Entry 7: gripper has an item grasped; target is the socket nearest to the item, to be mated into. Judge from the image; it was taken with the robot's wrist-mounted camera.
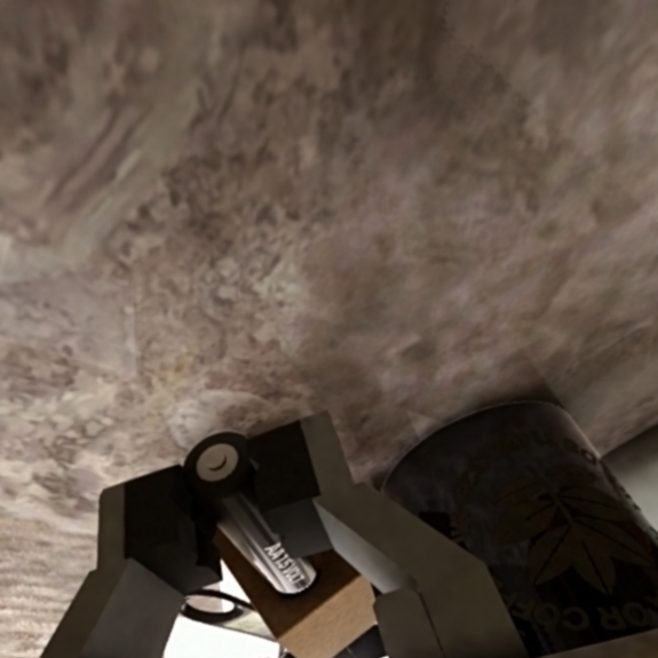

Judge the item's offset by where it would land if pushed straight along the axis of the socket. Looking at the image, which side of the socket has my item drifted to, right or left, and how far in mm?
Right, 1 mm
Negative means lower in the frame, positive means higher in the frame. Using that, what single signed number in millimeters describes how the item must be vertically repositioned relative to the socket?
+1 mm
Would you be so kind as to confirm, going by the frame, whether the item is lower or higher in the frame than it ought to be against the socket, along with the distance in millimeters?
Lower, 1 mm
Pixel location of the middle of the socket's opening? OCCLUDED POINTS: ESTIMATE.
(290, 566)
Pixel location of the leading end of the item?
(292, 568)
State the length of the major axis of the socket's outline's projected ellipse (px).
65 px
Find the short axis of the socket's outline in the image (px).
59 px
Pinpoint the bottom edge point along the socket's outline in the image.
(290, 598)
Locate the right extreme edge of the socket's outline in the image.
(322, 563)
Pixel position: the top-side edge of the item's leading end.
(291, 543)
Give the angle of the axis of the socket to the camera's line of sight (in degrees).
27 deg
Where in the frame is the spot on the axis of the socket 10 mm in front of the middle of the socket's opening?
(279, 552)
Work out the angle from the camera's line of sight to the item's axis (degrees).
27 deg
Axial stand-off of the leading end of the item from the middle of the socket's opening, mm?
2 mm
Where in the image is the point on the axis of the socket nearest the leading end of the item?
(287, 563)
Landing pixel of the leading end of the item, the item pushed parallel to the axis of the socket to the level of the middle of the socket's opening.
(294, 571)
